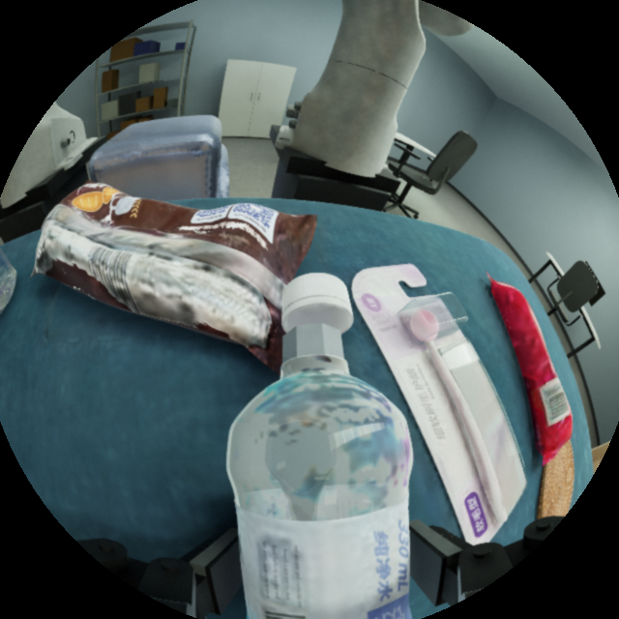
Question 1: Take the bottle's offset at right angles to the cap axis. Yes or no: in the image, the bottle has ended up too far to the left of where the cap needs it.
Yes
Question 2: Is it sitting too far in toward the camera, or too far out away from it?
Too far out away from it
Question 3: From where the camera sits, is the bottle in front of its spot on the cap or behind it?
behind
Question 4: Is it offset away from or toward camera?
Away
